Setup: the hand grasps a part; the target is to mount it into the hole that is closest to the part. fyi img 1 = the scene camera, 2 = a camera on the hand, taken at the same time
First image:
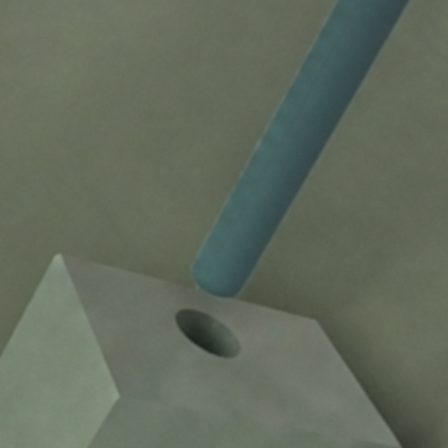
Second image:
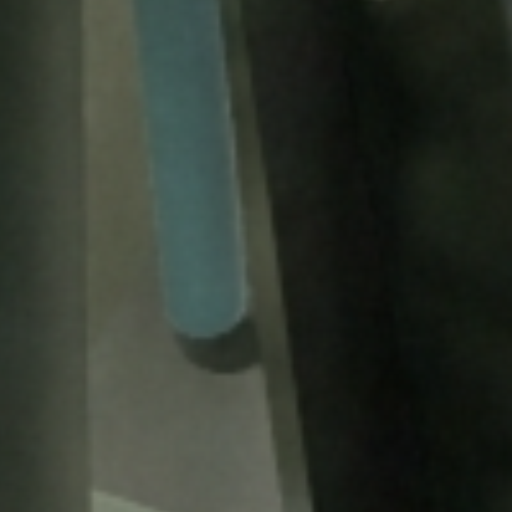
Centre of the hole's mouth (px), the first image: [208, 333]
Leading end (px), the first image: [212, 285]
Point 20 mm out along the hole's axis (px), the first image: [294, 197]
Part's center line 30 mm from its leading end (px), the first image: [339, 61]
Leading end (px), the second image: [205, 307]
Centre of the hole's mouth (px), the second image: [227, 326]
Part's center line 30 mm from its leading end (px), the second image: [183, 81]
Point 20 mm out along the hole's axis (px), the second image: [215, 170]
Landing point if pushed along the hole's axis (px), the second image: [209, 353]
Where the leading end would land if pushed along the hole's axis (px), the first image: [187, 325]
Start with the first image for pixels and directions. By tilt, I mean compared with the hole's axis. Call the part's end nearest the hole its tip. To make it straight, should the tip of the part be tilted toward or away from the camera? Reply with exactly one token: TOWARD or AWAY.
TOWARD
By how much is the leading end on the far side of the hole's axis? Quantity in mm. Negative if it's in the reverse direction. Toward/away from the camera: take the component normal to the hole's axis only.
-1.3
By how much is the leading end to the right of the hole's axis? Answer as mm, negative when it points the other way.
-2.6
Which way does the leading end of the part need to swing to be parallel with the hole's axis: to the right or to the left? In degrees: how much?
Left, 2°
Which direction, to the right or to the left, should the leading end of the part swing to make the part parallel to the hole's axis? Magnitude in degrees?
Left, 2°
